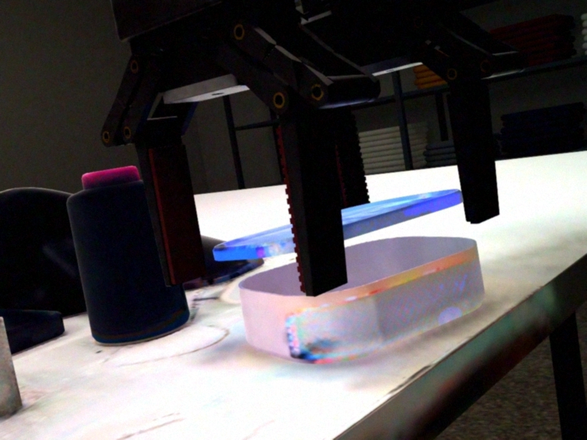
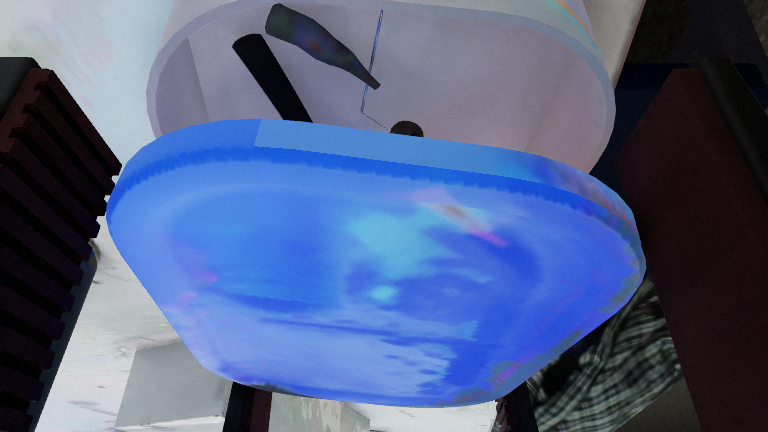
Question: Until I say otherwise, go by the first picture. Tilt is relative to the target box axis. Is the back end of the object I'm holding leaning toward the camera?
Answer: No.

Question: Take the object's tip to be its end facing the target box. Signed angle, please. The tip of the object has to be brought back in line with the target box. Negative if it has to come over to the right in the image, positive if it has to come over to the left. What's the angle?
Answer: 4°

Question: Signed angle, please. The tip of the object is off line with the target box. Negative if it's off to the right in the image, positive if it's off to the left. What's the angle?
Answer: -4°

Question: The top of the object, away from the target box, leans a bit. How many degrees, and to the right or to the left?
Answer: 4° to the left

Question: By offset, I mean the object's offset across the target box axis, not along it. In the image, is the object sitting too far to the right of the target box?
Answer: No

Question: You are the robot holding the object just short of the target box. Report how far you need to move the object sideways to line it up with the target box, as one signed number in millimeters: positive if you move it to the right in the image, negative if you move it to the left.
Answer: +7 mm

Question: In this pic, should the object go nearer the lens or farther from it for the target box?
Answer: Farther
